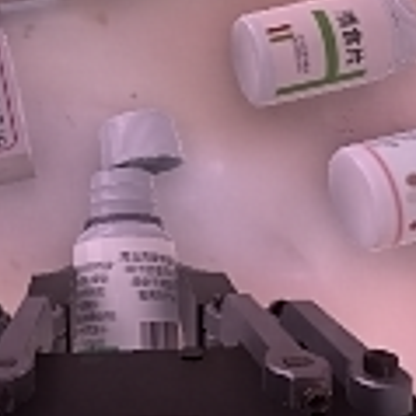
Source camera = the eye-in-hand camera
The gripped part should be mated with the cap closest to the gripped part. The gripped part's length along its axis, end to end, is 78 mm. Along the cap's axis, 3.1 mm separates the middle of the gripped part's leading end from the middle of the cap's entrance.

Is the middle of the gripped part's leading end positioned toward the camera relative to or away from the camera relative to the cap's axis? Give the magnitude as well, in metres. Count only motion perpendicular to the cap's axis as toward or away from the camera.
Unclear from this view: somewhere between 0.0120 m toward and 0.0090 m away. A closer look or another angle would help.
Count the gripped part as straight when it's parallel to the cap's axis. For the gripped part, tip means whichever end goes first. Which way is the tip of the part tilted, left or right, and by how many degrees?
Right, 7 degrees
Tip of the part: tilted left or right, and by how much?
Right by 7°
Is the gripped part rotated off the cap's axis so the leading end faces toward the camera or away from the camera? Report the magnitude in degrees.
away, 4 degrees
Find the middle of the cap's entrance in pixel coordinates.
(143, 167)
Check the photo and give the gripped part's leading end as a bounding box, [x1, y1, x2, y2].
[90, 167, 153, 186]
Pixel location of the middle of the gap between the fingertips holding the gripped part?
(124, 271)
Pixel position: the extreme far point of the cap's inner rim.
(144, 176)
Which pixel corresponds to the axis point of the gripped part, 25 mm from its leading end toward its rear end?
(124, 249)
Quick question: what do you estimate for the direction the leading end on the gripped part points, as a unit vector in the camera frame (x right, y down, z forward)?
[-0.01, -0.94, 0.35]
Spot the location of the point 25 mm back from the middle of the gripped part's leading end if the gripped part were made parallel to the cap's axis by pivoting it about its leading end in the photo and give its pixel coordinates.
(133, 249)
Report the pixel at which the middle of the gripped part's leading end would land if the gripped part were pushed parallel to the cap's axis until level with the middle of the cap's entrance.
(120, 169)
